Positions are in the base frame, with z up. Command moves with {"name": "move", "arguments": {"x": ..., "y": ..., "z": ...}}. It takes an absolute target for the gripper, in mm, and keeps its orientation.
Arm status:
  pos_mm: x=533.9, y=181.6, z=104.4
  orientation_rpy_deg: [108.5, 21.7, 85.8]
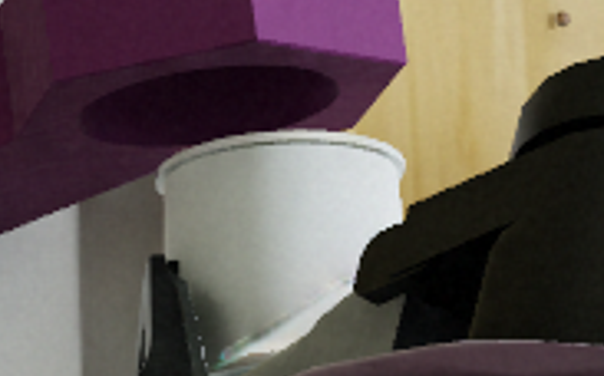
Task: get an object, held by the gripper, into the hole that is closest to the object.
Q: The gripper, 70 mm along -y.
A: {"name": "move", "arguments": {"x": 533.9, "y": 111.6, "z": 104.4}}
